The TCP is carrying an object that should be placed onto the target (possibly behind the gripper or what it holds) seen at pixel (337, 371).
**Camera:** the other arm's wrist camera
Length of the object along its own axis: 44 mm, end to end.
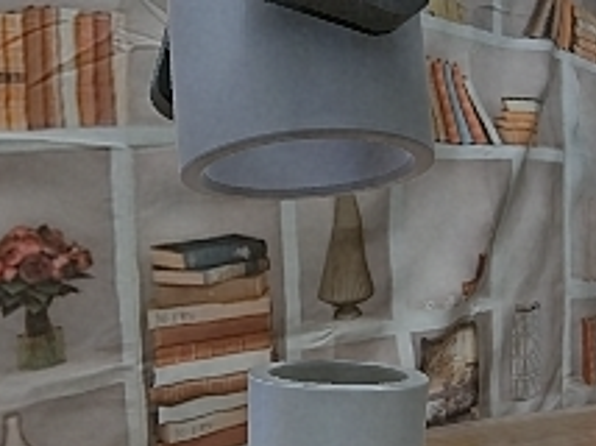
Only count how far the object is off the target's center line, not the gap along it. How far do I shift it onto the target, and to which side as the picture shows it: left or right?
4.7 mm to the right
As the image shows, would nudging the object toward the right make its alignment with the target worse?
No
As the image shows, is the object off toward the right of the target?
No
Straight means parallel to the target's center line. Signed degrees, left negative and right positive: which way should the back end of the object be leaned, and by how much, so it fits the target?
+5.4°
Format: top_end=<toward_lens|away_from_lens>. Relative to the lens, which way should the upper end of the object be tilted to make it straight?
top_end=toward_lens
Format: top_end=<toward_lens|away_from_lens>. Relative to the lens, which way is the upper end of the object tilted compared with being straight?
top_end=away_from_lens
